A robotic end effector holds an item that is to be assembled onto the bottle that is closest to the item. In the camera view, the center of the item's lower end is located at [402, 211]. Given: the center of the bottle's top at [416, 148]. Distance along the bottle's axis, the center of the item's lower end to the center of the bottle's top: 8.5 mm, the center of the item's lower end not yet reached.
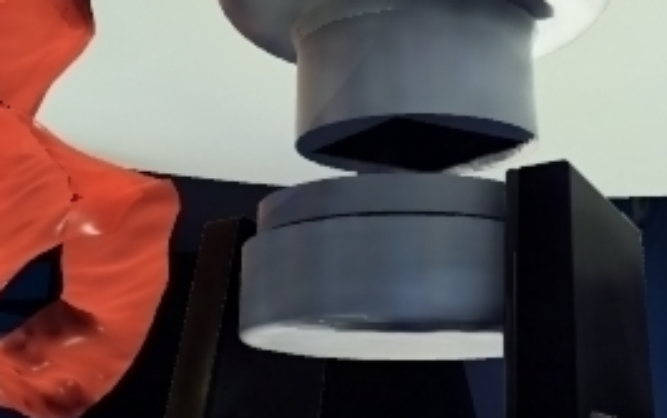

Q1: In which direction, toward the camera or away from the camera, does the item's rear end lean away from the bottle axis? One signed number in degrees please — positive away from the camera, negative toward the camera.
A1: -2

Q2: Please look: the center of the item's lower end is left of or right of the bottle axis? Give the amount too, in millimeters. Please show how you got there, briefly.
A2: Leading end at [402, 211], bottle at [416, 148]
Gap along the axis ≈ 8.5 mm
Pushed straight on, it lands at [400, 144]
Its miss has a component of 15.2 px left
Scale that way ≈ 7.71 px/mm
Offset = 15.2 / 7.71 = 2.0 mm
Answer: 2.0 mm left

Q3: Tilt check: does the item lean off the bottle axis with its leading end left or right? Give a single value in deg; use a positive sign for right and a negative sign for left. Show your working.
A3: Leading end at [402, 211]
10 mm back along its center line: [404, 294]
If it were straight, that would be at [403, 294]
The difference has a component of 0.6 px right
At about 8.26 px/mm, that's 0.6 / 8.26 = 0.1 mm
Its rear end leans asin(0.1 / 10) = 1° that way, so its leading end points left
Answer: -1

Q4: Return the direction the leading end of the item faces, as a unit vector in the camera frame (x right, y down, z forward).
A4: [0.01, -0.89, 0.46]
